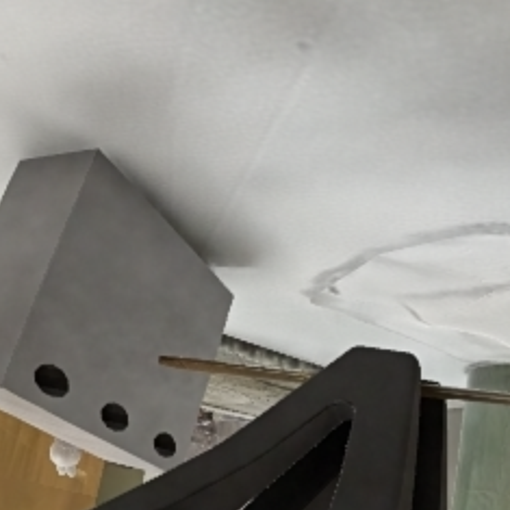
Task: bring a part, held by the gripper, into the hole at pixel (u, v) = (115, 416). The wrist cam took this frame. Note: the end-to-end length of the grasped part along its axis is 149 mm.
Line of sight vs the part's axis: 43°
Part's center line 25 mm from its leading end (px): (237, 370)
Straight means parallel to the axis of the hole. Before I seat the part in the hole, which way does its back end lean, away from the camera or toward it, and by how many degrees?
Toward the camera, by 12 degrees.
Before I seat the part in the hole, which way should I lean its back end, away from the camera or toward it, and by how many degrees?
Away from the camera, by 12 degrees.
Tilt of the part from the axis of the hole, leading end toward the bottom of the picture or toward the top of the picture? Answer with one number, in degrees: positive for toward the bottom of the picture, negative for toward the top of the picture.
-1
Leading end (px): (161, 360)
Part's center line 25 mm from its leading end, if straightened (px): (249, 371)
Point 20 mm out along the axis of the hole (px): (175, 428)
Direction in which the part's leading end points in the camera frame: [-0.70, -0.05, 0.71]
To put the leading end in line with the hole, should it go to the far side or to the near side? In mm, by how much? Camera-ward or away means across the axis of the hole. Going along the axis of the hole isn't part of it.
7 mm to the far side
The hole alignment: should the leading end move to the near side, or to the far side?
Far side
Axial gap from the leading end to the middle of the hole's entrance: 17 mm
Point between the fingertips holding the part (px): (400, 367)
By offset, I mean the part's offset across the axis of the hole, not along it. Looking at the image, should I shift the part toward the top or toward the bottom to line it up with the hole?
Shift it toward the bottom of the image.
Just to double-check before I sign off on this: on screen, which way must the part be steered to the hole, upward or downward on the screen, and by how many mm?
Downward, 16 mm
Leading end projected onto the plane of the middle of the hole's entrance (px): (108, 354)
